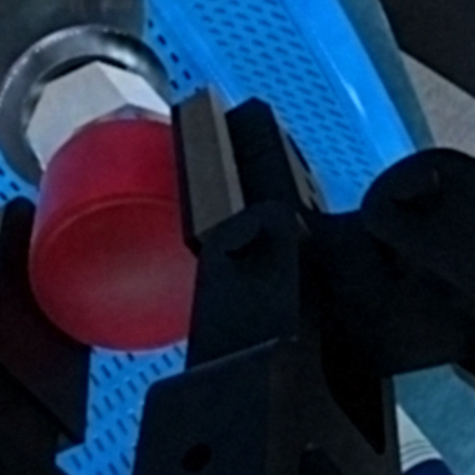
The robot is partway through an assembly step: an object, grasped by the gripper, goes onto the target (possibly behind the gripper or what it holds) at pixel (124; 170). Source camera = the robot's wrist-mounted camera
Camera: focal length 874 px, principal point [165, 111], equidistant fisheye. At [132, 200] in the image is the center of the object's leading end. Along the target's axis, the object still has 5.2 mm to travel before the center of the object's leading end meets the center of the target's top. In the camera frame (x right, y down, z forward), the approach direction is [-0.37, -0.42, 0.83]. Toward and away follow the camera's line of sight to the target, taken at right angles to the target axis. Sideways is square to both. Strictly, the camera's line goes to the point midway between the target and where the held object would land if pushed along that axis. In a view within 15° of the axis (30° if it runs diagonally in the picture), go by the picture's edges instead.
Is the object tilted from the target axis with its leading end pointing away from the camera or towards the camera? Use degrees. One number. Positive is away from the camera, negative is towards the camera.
9

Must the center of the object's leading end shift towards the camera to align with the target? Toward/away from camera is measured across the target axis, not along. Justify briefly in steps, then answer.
Leading end at [132, 200], target at [124, 170]
Gap along the axis ≈ 5.2 mm
Pushed straight on, it lands at [121, 184]
Its miss has a component of 9.6 px away from the camera
Scale that way ≈ 4.99 px/mm
Offset = 9.6 / 4.99 = 1.9 mm
Answer: Yes

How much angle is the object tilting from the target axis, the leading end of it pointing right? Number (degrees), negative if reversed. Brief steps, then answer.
Leading end at [132, 200]
20 mm back along its center line: [133, 276]
If it were straight, that would be at [180, 271]
The difference has a component of 41.3 px left
At about 7.12 px/mm, that's 41.3 / 7.12 = 5.8 mm
Its rear end leans asin(5.8 / 20) = 17° that way, so its leading end points right
Answer: 17
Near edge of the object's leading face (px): [87, 127]
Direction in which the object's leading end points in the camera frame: [-0.04, -0.45, 0.89]
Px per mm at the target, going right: 6.2
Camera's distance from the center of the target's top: 14.2 cm
